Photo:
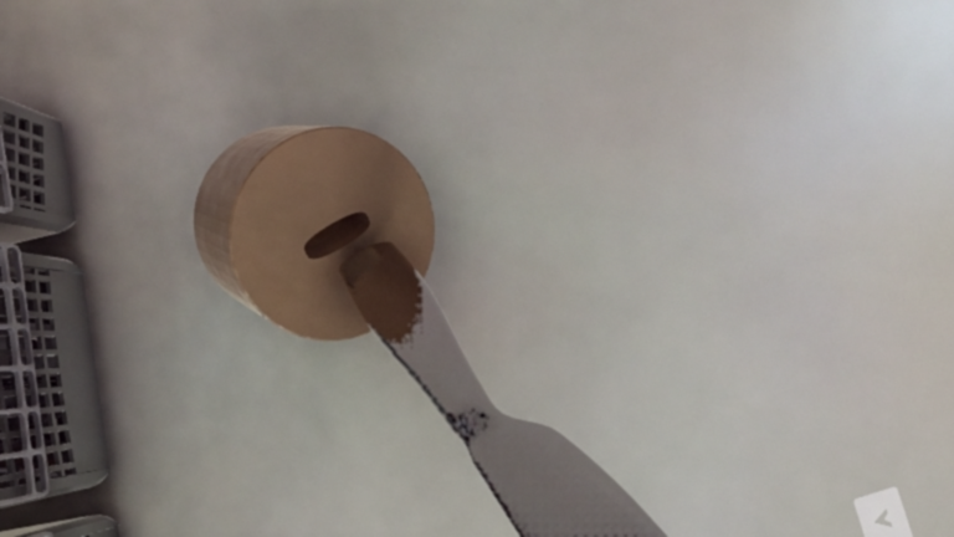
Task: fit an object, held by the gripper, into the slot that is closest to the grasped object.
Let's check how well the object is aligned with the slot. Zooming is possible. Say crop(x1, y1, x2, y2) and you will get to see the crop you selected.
crop(210, 140, 490, 420)
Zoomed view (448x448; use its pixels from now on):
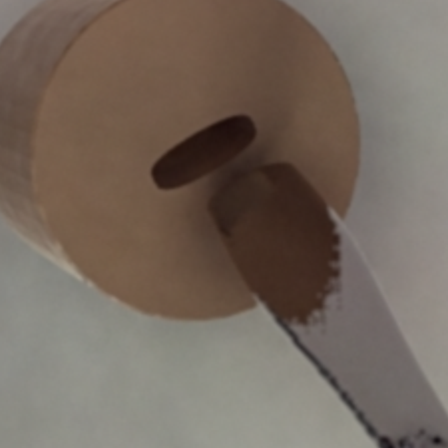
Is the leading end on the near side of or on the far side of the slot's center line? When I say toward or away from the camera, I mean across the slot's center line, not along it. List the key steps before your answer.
Leading end at (248, 184), slot at (204, 152)
Gap along the axis ≈ 3.5 mm
Pushed straight in, it lands at (241, 182)
Its miss has a component of 44.8 px to the far side
Scale that way ≈ 4.97 px/mm
Offset = 44.8 / 4.97 = 9.0 mm
Answer: far side
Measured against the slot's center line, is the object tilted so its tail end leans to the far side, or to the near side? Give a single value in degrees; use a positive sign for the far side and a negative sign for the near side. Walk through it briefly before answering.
Leading end at (248, 184)
50 mm back along its center line: (312, 277)
If it were straight, that would be at (357, 221)
The difference has a component of 22.5 px to the near side
At about 5.61 px/mm, that's 22.5 / 5.61 = 4.0 mm
Its tail end leans asin(4.0 / 50) = 5° that way, so its leading end points to the far side
Answer: -5
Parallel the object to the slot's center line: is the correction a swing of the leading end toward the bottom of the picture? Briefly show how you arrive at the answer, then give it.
Leading end at (248, 184)
50 mm back along its center line: (312, 277)
If it were straight, that would be at (357, 221)
The difference has a component of 67.0 px toward the bottom of the picture
At about 6.21 px/mm, that's 67.0 / 6.21 = 10.8 mm
Its tail end leans asin(10.8 / 50) = 12° that way, so its leading end points toward the top of the picture
Answer: yes
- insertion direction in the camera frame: [-0.45, -0.13, 0.88]
